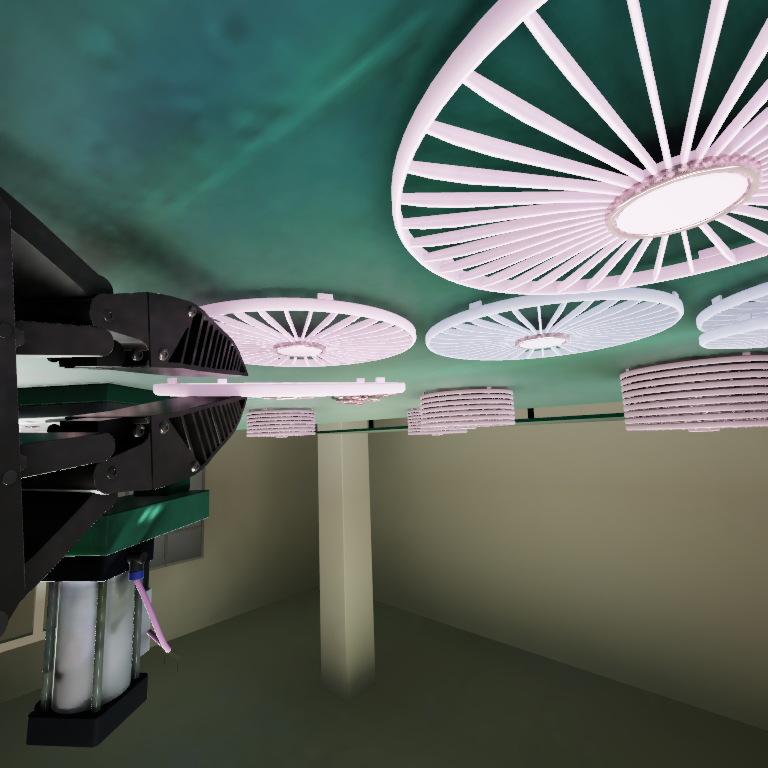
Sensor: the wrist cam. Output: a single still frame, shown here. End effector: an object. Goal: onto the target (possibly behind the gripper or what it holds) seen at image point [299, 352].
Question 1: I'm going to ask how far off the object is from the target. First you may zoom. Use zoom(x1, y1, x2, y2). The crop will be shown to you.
zoom(100, 190, 470, 560)
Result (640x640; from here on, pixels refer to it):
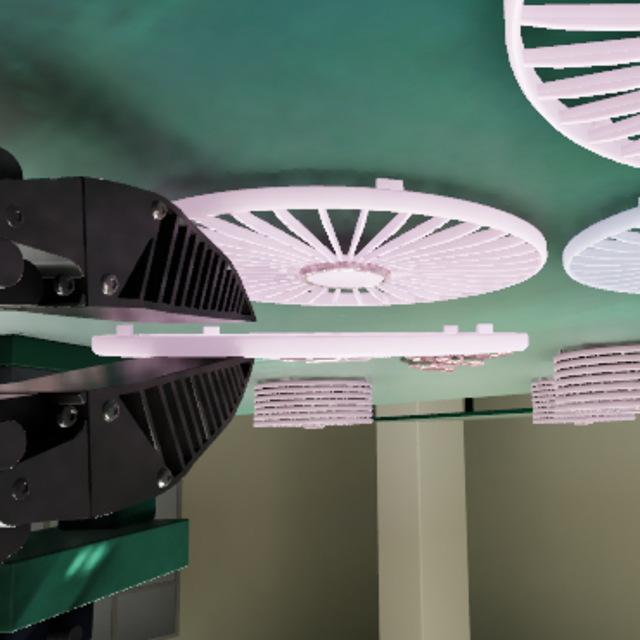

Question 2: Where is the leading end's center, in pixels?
[325, 325]

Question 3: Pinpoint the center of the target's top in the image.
[345, 281]

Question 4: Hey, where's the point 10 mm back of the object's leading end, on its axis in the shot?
[325, 354]

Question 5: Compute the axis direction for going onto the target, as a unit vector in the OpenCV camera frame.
[-0.04, -0.99, 0.13]

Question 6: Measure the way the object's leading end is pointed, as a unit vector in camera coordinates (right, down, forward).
[0.00, -1.00, -0.01]

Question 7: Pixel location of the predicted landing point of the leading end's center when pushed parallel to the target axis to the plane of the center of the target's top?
[325, 282]

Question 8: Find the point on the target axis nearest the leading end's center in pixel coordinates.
[345, 324]

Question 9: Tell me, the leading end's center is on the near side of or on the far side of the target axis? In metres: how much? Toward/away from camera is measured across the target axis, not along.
Unclear from this view: probably between 0.0000 m and 0.0120 m to the far side. I'd look again from closer, or from another side.

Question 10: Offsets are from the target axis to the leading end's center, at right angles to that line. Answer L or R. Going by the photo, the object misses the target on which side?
L

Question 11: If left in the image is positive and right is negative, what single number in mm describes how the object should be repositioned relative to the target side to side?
-7.0 mm

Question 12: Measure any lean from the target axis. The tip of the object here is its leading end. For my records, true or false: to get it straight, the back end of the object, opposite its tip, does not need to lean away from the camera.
True

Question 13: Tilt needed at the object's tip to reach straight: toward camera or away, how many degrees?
Away, 8.4°

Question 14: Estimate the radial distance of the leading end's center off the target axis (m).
0.0073 m
